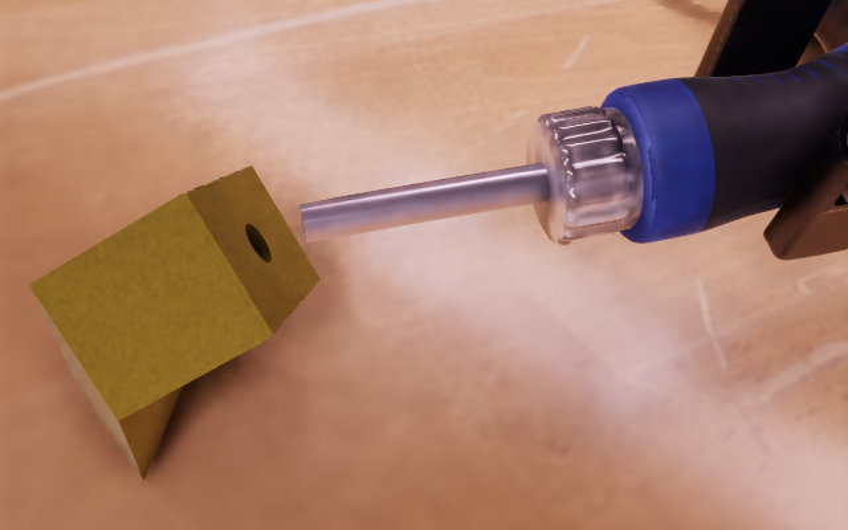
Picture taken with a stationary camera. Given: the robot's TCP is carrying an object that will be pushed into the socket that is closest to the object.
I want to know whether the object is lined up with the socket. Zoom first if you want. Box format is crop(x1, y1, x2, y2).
crop(170, 70, 450, 350)
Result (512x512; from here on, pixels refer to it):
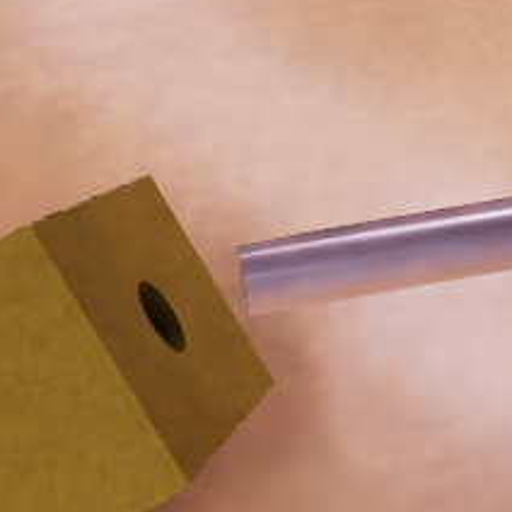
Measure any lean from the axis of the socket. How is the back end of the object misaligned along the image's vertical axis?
Tilted down
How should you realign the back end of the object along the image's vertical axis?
Tilt it up
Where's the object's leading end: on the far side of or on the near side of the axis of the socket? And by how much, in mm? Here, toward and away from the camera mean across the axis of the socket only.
Near side, 2.8 mm
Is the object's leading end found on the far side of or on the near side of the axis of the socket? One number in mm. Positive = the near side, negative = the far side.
2.8
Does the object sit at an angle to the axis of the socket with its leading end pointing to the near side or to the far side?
Near side
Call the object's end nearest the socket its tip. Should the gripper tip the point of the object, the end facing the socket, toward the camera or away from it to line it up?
Away from it
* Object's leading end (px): [242, 280]
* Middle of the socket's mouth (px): [161, 316]
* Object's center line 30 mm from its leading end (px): [503, 234]
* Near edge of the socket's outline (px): [150, 322]
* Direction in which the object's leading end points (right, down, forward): [-0.97, 0.18, -0.16]
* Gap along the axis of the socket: 11.1 mm
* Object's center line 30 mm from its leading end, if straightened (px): [475, 146]
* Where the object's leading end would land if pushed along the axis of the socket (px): [159, 328]
